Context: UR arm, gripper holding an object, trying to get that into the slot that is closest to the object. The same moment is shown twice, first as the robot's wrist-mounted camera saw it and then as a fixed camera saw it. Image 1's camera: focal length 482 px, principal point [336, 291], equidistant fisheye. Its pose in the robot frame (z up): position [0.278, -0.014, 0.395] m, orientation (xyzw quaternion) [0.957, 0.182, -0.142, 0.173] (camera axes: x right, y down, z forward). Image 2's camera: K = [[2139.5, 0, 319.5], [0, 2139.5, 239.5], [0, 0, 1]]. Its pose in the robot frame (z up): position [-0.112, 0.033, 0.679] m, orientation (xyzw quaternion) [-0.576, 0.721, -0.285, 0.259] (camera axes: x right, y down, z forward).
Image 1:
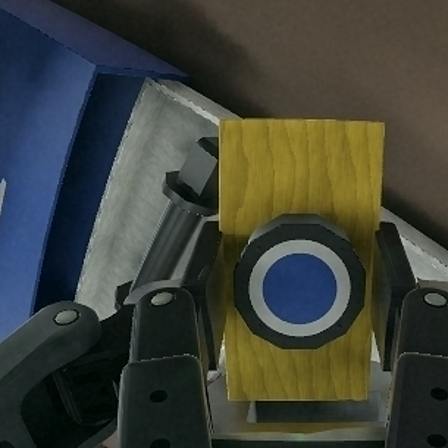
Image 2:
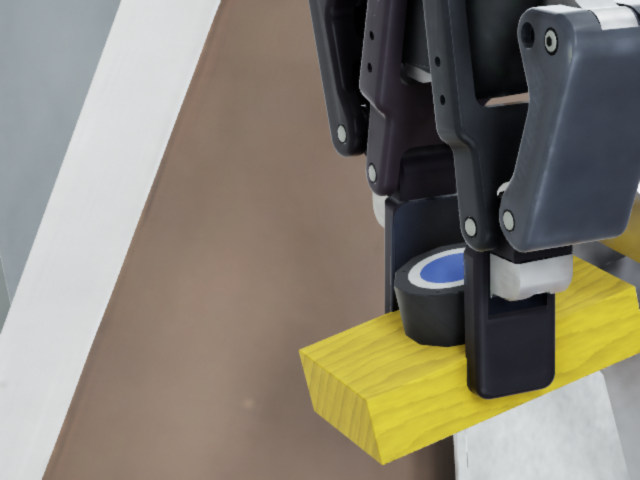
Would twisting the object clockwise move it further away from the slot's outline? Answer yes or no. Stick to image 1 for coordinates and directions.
No
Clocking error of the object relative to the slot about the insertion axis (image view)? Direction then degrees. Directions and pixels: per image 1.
CCW 3 deg
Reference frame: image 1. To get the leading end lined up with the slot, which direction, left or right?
right
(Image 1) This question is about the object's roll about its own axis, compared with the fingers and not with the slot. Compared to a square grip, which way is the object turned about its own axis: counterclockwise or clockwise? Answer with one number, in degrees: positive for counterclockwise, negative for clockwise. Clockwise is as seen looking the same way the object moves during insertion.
1
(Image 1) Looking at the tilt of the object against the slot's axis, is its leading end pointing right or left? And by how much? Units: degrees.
1° left
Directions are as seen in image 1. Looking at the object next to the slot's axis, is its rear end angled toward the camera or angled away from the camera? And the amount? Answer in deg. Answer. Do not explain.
1° toward
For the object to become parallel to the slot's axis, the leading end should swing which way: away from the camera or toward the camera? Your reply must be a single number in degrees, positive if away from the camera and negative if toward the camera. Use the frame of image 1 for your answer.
-1
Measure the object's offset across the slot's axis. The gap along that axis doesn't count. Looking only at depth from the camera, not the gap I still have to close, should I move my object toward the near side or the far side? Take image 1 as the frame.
Toward the near side.
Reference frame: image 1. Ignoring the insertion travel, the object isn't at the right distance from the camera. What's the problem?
It's too far from the camera.
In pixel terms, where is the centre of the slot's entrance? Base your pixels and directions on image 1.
[316, 405]
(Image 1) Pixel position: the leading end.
[297, 385]
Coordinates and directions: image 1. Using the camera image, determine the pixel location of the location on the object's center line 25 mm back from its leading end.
[298, 307]
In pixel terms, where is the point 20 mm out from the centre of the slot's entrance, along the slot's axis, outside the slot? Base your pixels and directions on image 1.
[316, 345]
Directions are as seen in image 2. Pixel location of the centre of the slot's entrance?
[605, 273]
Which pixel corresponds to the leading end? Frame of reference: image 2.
[599, 295]
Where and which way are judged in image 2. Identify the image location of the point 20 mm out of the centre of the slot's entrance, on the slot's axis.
[541, 303]
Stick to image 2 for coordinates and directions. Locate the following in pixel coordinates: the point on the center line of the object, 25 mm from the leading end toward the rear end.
[516, 330]
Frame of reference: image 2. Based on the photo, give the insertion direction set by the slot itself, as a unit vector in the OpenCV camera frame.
[0.87, -0.38, 0.32]
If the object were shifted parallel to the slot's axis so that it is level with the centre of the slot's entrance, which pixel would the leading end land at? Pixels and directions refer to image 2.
[618, 286]
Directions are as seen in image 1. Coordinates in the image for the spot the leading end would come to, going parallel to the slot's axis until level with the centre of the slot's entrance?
[298, 402]
